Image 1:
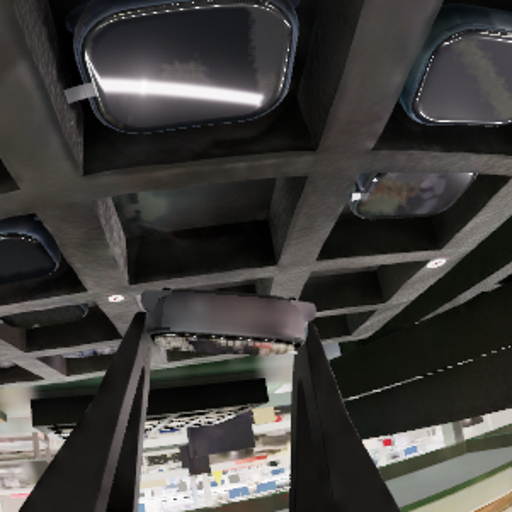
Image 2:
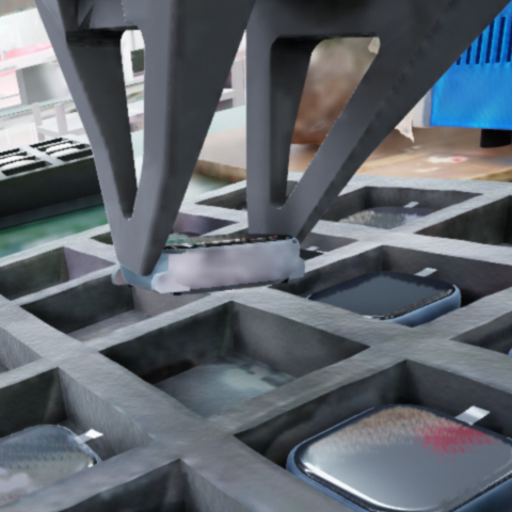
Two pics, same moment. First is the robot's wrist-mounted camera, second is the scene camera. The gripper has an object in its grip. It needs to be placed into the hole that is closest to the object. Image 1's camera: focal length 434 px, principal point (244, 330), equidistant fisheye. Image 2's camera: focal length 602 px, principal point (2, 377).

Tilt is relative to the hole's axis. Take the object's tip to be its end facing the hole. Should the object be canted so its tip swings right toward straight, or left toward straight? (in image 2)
Right
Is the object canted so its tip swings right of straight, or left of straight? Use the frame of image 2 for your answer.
Left
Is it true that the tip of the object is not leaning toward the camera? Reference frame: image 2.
No
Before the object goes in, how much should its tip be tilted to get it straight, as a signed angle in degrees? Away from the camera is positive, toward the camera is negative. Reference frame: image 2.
+13°
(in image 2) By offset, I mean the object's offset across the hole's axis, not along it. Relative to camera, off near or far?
Near
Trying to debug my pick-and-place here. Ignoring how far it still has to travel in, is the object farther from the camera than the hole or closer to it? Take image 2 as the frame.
Closer
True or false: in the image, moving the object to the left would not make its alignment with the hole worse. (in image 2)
False
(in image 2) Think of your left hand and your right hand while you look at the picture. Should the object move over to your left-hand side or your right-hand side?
It should move over to the right-hand side.
